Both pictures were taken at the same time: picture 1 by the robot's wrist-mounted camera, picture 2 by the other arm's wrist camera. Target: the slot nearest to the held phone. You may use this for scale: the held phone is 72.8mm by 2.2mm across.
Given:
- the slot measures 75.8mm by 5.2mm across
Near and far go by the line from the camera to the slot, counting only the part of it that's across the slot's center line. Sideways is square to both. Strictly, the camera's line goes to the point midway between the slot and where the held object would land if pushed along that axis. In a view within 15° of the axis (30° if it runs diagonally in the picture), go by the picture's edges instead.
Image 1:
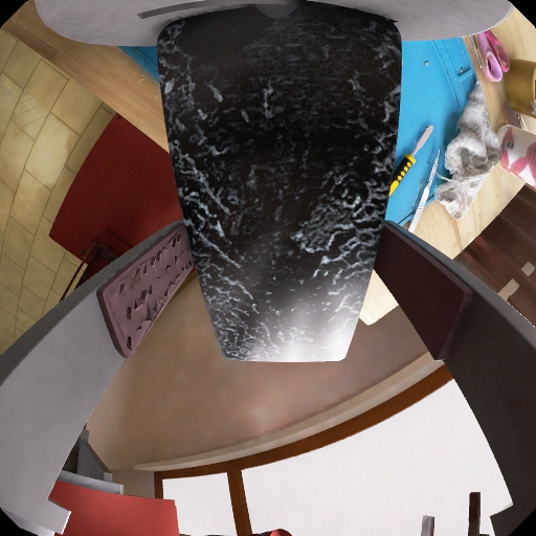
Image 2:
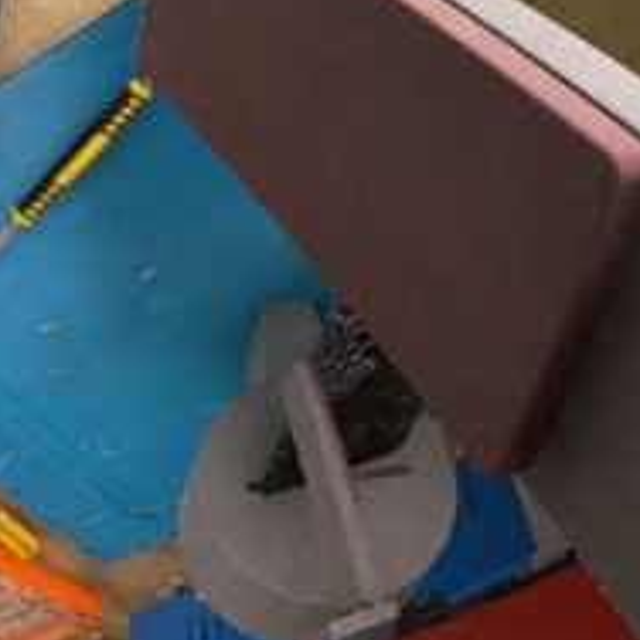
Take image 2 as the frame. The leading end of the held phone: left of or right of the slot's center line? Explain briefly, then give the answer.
Leading end at (329, 473), slot at (330, 479)
Gap along the axis ≈ 1.1 mm
Pushed straight in, it lands at (328, 475)
Its miss has a component of 2.9 px left
Scale that way ≈ 2.23 px/mm
Offset = 2.9 / 2.23 = 1.3 mm
Final answer: left
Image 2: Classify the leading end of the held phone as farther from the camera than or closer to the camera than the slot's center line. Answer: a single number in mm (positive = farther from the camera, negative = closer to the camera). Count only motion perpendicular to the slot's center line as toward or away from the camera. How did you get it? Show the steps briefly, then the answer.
Image 2: leading end at (329, 473), slot at (330, 479)
Image 1: leading end at (277, 6), slot at (277, 1)
Let g be the gap along the axis, d the offset away from image 2's camera, and s the offset to the right in image 2
s ≈ -1.3 mm
In image 2 it looks 1.9 mm out along the axis: 0.6 g + 0.8 d = 1.9
In image 1 it looks 1.8 mm out along the axis: 0.92 g + 0.27 d - 0.29 s = 1.8
Solving: g = 1.1 mm, d = 1.6 mm
Final answer: 1.6
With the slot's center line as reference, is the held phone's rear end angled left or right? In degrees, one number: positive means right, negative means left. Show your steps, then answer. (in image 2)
Leading end at (329, 473)
50 mm back along its center line: (363, 403)
If it were straight, that would be at (362, 401)
The difference has a component of 1.2 px right
At about 2.39 px/mm, that's 1.2 / 2.39 = 0.5 mm
Its rear end leans asin(0.5 / 50) = 1° that way, so its leading end points left
Final answer: 1
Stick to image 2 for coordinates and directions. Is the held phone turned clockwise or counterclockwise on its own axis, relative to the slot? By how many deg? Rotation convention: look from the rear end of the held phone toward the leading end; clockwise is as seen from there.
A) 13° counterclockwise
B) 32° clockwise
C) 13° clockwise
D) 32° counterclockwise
A
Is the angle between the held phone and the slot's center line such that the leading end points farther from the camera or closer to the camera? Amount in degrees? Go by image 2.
1° farther
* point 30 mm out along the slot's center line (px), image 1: (281, 93)
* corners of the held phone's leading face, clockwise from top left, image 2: (261, 493), (392, 449), (394, 453), (262, 497)
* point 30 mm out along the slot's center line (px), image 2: (350, 437)
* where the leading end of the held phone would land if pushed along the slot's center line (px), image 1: (277, 3)
